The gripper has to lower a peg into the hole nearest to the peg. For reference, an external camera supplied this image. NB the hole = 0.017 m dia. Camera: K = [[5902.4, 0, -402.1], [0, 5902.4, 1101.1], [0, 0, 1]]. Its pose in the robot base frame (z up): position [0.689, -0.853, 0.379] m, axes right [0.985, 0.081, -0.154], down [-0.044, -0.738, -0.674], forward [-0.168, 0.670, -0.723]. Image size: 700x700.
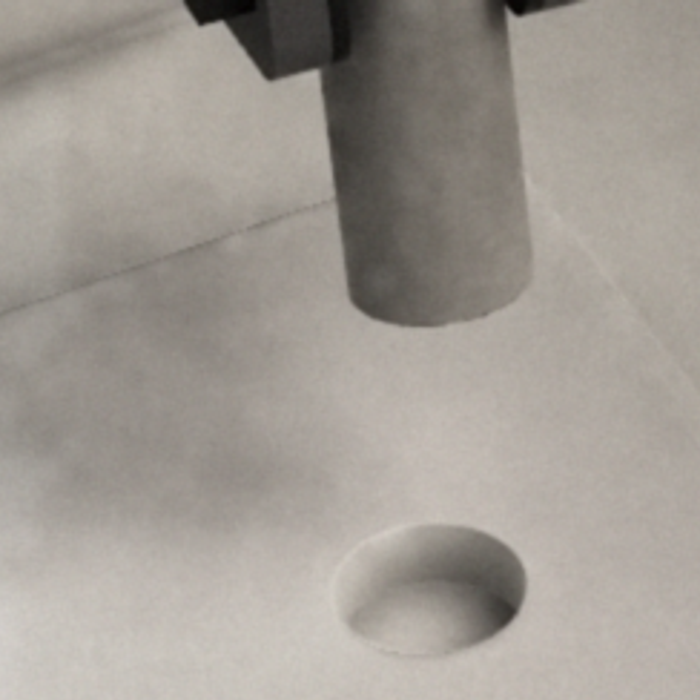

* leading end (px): (441, 285)
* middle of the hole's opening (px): (428, 587)
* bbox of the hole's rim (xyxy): [332, 523, 523, 652]
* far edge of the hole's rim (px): (424, 522)
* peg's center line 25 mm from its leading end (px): (409, 22)
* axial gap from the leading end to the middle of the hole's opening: 30.6 mm
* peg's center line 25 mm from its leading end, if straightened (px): (426, 54)
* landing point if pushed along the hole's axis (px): (458, 546)
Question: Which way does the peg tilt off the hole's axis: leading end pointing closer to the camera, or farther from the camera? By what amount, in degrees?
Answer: closer, 13 degrees
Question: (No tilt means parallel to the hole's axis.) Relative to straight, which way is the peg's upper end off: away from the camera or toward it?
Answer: Its upper end is off away from the camera.
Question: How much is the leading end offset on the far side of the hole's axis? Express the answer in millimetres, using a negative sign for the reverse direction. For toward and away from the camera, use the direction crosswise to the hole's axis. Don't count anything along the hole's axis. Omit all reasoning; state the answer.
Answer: 5.1
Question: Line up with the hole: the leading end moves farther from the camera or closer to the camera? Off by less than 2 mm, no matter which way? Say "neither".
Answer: closer
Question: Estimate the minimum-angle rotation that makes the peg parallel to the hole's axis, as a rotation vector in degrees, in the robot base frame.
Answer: [13, 3, 0]
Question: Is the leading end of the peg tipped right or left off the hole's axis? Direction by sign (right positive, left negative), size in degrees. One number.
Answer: 3
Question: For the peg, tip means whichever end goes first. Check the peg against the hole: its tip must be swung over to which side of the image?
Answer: Left
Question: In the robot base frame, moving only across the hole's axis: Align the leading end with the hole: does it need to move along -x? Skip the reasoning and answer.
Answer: yes
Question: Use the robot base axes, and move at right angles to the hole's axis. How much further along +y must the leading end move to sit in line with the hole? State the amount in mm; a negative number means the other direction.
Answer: -5.2
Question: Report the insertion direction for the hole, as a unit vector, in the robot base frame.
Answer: [0.00, 0.00, -1.00]
